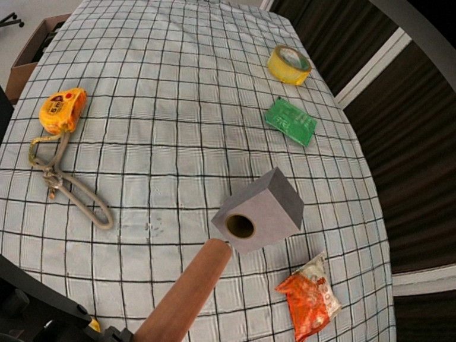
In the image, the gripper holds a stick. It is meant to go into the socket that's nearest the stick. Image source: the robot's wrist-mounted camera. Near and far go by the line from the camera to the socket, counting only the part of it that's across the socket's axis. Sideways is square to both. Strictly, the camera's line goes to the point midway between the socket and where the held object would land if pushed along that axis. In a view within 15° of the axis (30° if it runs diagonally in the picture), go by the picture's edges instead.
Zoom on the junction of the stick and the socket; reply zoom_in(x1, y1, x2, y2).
zoom_in(150, 172, 320, 342)
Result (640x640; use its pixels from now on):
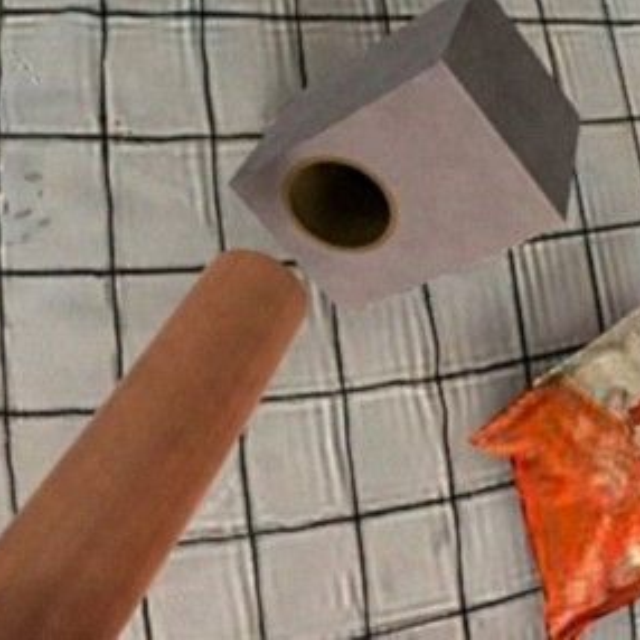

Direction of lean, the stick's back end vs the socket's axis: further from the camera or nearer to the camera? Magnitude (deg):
Nearer, 3 degrees

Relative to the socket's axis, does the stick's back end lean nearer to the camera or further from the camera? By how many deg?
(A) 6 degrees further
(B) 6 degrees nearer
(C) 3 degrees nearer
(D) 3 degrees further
C

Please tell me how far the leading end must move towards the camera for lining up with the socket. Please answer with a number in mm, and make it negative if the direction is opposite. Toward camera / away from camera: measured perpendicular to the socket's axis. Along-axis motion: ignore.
+8.6

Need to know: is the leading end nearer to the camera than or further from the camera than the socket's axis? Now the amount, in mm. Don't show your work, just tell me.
Further, 8.6 mm

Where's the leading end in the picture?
(257, 290)

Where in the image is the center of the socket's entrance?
(338, 206)

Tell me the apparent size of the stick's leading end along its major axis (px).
111 px

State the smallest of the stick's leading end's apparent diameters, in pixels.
75 px

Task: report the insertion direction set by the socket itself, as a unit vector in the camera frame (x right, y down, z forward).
[0.36, -0.38, 0.85]

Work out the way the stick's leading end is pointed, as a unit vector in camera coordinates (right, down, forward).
[0.35, -0.33, 0.87]

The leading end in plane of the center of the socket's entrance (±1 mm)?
No

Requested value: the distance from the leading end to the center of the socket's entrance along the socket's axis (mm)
30.9 mm

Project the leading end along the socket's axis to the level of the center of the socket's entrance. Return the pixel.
(304, 214)

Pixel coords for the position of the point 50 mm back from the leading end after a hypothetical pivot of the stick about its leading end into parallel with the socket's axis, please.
(156, 448)

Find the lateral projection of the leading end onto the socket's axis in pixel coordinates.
(294, 283)

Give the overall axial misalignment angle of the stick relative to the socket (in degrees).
3 degrees
